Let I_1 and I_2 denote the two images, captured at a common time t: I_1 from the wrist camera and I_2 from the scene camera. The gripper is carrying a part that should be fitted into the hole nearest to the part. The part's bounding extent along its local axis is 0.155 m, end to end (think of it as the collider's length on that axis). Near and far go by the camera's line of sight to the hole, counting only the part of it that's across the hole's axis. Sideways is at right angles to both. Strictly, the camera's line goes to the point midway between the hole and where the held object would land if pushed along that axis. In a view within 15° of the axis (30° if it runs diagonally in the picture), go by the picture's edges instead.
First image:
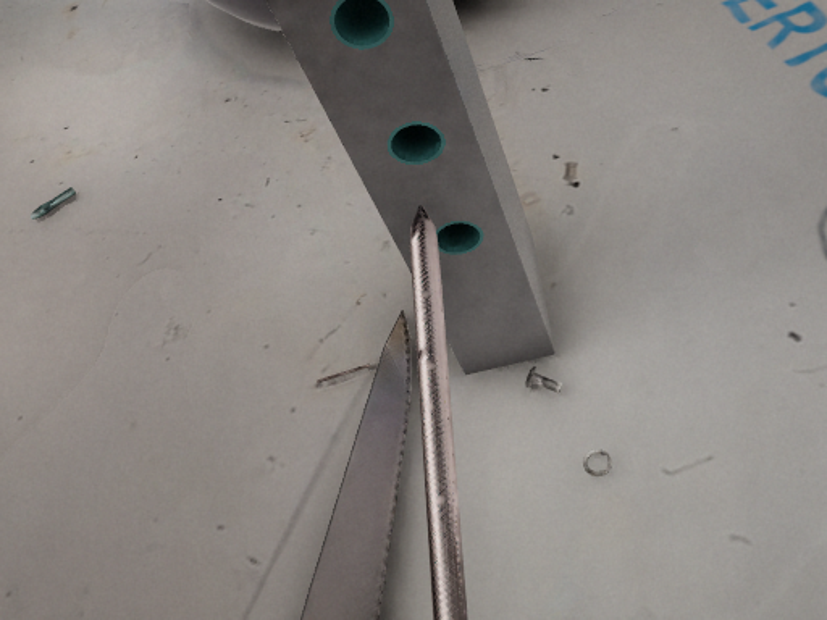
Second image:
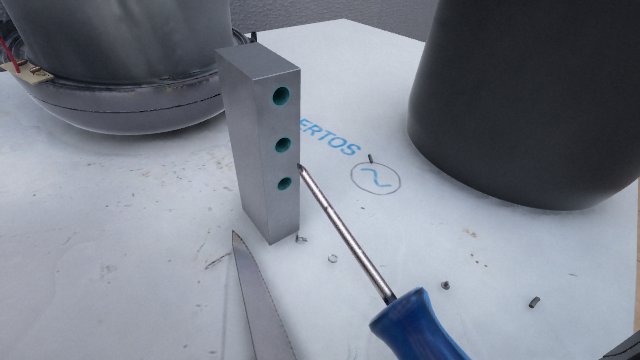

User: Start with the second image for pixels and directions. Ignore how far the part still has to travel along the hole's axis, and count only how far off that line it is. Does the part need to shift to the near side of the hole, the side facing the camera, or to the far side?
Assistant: near
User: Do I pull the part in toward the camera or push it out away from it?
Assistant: Pull it in toward the camera, 1.3 mm.
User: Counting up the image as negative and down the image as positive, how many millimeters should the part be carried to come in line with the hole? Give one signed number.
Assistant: -1.6 mm
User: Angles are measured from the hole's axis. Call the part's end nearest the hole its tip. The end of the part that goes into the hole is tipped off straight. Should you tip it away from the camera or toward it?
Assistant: away
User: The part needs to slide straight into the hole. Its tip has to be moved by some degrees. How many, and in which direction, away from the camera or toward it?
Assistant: 8 degrees, away from the camera.
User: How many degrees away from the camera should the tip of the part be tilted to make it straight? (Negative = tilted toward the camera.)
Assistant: 8°
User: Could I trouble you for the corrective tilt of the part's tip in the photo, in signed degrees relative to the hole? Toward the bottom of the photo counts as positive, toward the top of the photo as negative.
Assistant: +10°
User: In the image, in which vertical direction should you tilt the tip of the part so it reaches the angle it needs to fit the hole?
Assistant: Down
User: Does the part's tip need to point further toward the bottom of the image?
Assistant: Yes
